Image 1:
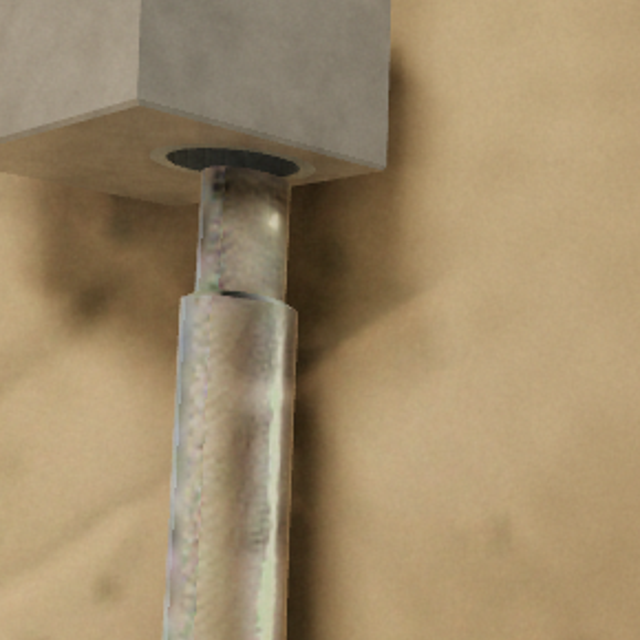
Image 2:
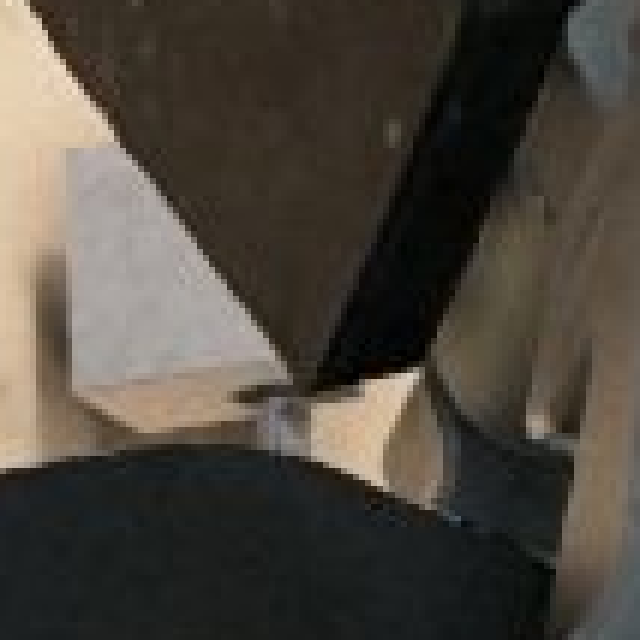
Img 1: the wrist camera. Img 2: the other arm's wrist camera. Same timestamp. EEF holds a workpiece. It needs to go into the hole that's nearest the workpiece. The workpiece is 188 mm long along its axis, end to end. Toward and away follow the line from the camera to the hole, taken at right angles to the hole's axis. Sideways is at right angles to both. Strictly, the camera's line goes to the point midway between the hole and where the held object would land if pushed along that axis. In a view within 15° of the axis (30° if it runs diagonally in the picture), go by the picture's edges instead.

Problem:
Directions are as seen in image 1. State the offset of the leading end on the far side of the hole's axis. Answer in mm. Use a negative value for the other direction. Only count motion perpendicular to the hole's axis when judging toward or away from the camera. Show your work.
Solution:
Image 1: leading end at x=246, y=176, hole at x=234, y=163
Image 2: leading end at x=285, y=404, hole at x=276, y=394
Let g be the gap along the axis, d the offset away from image 1's camera, and s the offset to the right in image 1
s ≈ 1.6 mm
In image 1 it looks 1.6 mm out along the axis: 0.98 g + 0.22 d = 1.6
In image 2 it looks 1.4 mm across the axis (right is positive): -0.55 d + 0.83 s = 1.4
Solving: g = 1.7 mm, d = -0.1 mm
=> -0.1
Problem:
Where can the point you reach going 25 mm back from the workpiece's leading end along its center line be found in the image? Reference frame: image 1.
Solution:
x=237, y=376
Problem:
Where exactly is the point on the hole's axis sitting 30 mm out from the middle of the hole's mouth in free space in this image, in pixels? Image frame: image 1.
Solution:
x=226, y=403
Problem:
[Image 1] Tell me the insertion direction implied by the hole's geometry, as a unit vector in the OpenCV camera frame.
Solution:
[0.03, -1.00, 0.04]
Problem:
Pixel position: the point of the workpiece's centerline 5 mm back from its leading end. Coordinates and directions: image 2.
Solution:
x=286, y=433
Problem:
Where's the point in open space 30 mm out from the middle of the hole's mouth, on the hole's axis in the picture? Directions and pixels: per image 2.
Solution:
x=280, y=574
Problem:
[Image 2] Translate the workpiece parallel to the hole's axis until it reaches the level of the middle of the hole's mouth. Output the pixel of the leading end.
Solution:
x=285, y=394
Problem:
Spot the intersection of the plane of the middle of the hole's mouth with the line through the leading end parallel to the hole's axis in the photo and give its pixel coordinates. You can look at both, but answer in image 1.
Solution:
x=247, y=163
